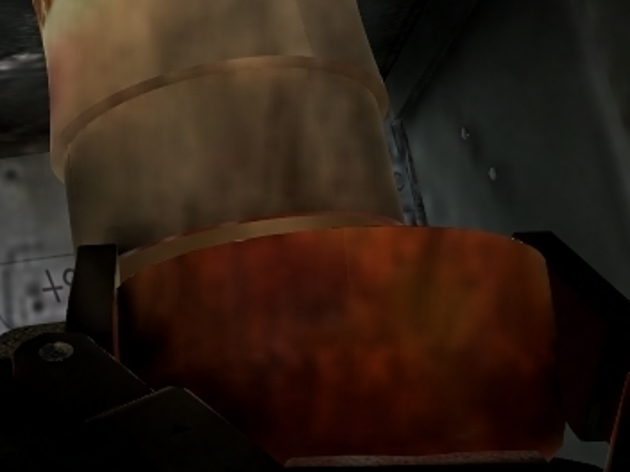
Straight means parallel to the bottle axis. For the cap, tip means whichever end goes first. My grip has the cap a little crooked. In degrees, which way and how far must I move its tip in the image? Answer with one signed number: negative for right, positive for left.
6.6°

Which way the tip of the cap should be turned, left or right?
It should be turned to the left.

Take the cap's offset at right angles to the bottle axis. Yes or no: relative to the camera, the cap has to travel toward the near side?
No

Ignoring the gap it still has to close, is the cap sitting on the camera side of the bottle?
Yes

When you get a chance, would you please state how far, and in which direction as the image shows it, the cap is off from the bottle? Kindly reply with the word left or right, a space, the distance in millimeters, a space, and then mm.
right 14 mm

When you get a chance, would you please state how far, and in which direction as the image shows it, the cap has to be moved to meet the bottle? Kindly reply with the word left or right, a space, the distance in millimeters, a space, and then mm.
left 14 mm
